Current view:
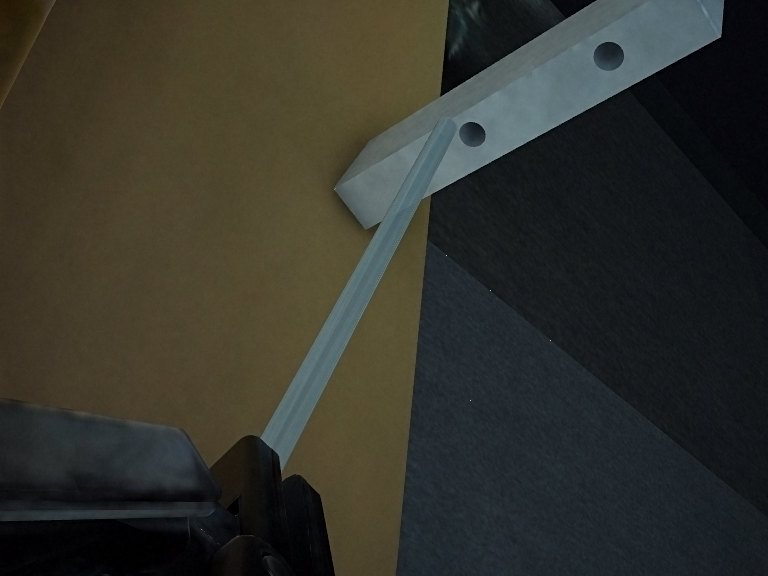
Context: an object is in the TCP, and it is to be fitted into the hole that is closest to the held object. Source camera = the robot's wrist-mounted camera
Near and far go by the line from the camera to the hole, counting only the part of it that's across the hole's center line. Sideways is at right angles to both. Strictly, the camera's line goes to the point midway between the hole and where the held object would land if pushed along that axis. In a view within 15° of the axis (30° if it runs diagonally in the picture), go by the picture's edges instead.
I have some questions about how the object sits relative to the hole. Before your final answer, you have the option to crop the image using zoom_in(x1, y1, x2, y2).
zoom_in(410, 60, 520, 170)
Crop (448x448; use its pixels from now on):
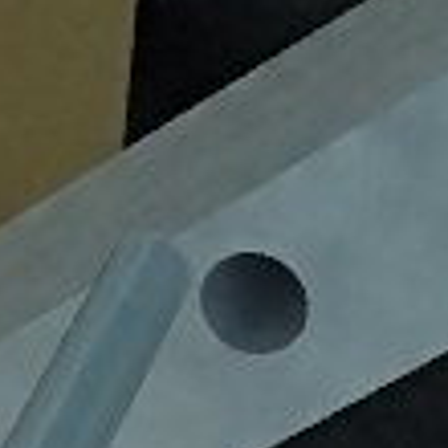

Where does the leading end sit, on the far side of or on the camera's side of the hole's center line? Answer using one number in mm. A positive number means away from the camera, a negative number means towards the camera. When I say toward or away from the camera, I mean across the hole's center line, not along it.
-1.6

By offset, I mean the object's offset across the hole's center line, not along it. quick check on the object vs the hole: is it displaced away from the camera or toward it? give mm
toward the camera, 1.6 mm

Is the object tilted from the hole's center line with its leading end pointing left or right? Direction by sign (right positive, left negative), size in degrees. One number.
-2

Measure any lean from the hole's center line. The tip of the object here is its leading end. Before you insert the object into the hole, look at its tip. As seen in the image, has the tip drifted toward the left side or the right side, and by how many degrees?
The left side, 2 degrees

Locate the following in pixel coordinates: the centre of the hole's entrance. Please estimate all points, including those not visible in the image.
(253, 303)

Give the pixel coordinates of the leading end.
(150, 272)

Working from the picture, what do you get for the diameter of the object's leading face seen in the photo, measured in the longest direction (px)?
85 px

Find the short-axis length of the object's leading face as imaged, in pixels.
76 px

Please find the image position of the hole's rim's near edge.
(279, 260)

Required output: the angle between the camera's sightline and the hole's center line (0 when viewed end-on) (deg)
29°

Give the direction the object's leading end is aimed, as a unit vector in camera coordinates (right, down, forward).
[0.29, -0.57, 0.77]

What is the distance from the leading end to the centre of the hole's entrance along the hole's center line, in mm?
6.7 mm

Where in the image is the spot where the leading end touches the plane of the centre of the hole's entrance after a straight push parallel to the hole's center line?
(174, 233)

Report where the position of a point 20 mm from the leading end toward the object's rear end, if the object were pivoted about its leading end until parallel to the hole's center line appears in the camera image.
(72, 397)

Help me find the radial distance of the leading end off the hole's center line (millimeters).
7.8 mm
